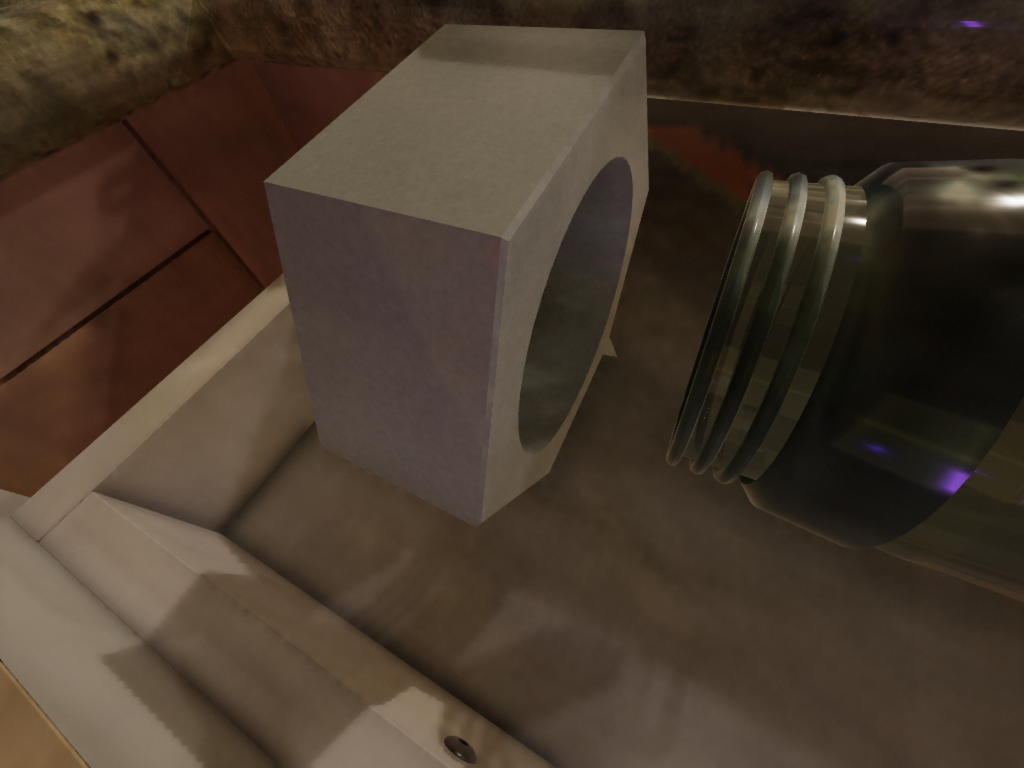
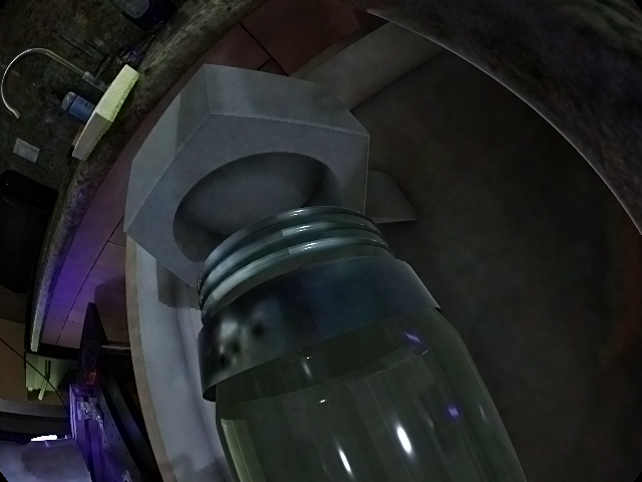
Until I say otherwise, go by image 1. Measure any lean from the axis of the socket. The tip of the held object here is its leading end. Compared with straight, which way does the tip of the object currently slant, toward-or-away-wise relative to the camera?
Away from the camera

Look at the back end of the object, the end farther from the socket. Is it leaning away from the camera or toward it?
Toward it

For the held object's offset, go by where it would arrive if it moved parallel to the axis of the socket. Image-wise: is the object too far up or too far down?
Too far up

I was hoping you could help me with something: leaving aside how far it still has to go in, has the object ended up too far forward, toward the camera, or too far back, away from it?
back

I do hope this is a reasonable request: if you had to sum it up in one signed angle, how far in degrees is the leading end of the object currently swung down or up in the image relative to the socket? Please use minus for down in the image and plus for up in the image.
-3.1°

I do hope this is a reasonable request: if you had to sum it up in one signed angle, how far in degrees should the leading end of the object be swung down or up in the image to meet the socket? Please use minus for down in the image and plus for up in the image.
+3.1°

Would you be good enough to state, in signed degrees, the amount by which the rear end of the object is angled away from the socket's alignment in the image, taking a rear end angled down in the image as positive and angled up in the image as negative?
-3.1°
